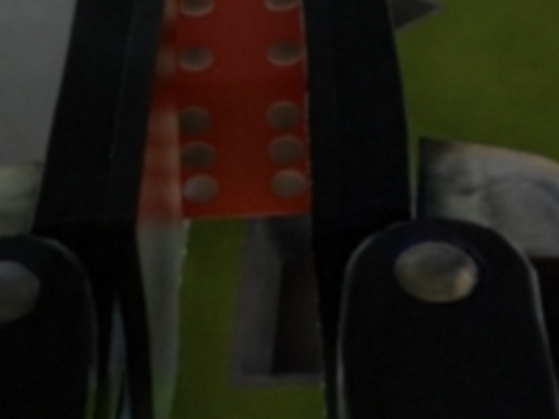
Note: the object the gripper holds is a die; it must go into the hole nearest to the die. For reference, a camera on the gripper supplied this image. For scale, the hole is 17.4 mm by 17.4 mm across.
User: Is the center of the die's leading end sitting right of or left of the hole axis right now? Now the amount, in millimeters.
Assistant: Left, 2.9 mm
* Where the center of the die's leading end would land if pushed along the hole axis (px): [291, 255]

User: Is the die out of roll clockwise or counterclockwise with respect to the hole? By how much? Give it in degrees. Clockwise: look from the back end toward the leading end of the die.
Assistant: Counterclockwise, 9 deg

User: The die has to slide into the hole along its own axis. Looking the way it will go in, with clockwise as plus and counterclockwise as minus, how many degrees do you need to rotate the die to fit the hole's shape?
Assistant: +9°
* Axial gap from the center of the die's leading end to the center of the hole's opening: 15.2 mm

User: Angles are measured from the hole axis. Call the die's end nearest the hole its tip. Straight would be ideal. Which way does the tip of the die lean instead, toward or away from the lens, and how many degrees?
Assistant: Toward the lens, 7°

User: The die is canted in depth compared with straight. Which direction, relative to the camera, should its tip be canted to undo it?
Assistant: Away from the camera

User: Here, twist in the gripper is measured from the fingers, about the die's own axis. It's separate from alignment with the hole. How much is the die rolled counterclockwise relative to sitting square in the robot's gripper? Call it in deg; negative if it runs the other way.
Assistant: 1

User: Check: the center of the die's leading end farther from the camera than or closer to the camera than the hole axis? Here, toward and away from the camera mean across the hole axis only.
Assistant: Farther

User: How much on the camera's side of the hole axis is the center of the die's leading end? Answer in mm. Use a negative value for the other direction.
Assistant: -5.2
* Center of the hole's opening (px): [339, 284]

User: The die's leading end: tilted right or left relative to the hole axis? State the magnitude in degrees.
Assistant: Left, 15 deg

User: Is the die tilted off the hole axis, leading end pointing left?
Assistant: Yes
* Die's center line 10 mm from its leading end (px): [238, 71]
